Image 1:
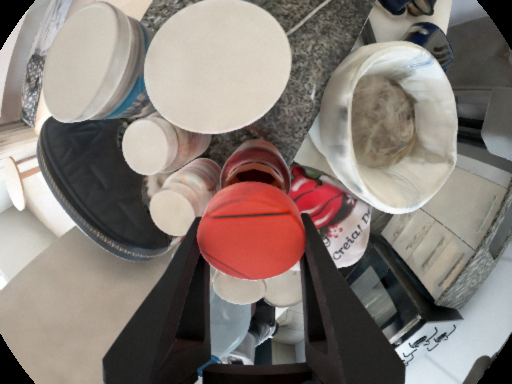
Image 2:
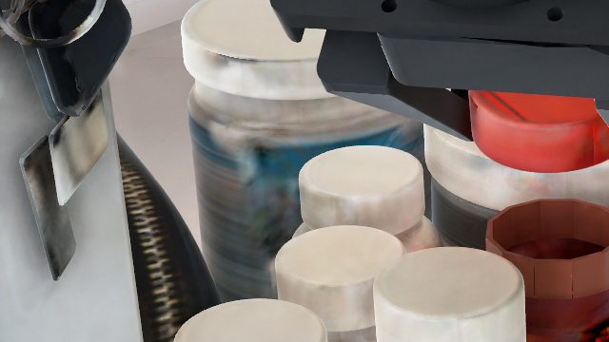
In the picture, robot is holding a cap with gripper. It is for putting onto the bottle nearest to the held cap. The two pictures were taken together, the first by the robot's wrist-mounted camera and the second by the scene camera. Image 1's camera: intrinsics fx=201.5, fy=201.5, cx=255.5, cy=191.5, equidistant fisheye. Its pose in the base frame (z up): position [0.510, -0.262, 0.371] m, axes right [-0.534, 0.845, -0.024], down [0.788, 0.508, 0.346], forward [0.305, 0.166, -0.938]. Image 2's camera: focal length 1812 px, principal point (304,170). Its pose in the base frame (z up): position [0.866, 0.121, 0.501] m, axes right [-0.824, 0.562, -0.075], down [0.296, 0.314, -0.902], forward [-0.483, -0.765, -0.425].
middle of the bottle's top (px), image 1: (253,198)
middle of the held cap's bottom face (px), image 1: (252,225)
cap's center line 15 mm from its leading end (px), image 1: (251,246)
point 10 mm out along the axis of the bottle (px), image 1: (253,205)
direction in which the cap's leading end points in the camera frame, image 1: [0.02, -0.47, 0.88]
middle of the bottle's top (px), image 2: (555,228)
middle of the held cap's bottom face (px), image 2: (553,130)
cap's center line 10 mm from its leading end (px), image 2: (552,100)
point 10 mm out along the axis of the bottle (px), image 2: (554,198)
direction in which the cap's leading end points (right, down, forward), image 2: [0.12, 0.84, 0.54]
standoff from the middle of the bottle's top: 32.2 mm
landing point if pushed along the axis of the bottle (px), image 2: (555,229)
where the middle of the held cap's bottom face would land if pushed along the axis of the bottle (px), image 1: (254,199)
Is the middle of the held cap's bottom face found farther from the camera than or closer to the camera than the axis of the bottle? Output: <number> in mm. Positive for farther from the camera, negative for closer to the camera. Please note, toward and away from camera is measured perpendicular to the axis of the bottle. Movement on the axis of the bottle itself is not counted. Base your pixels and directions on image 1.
0.5
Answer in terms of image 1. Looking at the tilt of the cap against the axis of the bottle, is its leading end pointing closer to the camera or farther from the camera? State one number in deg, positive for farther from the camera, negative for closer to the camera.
-7.8
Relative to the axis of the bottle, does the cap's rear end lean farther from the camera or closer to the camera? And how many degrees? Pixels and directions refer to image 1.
farther, 7.8 deg
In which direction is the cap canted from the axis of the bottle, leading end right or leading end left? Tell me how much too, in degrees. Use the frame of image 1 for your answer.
left, 1.1 deg
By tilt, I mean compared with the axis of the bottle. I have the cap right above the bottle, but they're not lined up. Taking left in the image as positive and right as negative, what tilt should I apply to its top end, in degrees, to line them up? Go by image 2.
-1.8°
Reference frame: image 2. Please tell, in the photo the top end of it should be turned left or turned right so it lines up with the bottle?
right
